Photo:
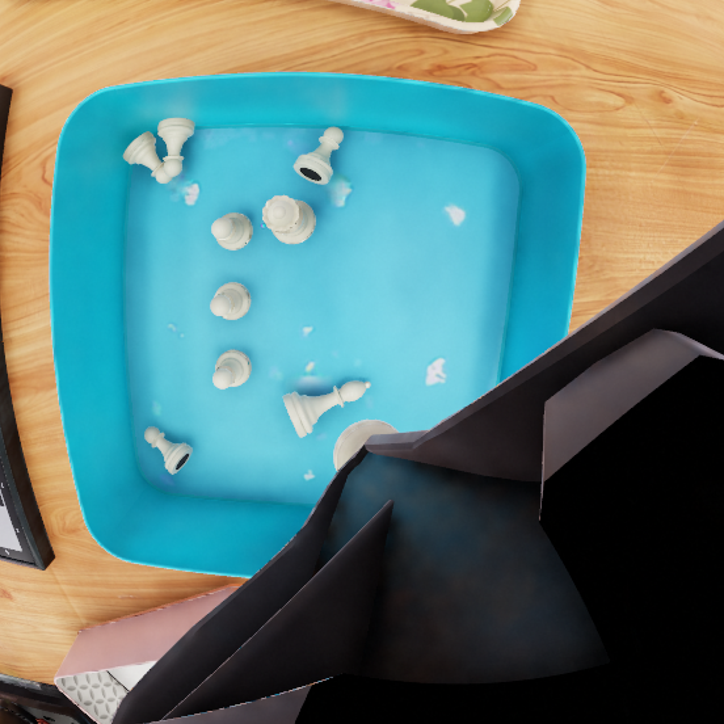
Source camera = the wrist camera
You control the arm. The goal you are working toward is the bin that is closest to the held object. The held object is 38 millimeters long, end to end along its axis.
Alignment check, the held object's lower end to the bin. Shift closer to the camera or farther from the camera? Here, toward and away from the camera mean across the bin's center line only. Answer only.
Closer
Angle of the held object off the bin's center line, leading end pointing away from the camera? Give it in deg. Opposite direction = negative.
9.7
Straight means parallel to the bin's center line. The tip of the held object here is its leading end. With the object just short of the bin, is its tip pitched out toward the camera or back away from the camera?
Back away from the camera
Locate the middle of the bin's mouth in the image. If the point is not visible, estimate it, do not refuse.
(291, 355)
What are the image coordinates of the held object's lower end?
(369, 454)
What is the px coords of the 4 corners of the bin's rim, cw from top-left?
(67, 98), (585, 120), (511, 577), (94, 555)
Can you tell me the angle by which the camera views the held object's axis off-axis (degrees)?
20.8°
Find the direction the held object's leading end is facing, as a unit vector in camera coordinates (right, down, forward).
[-0.29, -0.15, 0.95]
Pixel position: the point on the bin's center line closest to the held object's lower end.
(280, 374)
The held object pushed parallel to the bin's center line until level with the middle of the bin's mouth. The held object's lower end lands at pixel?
(365, 423)
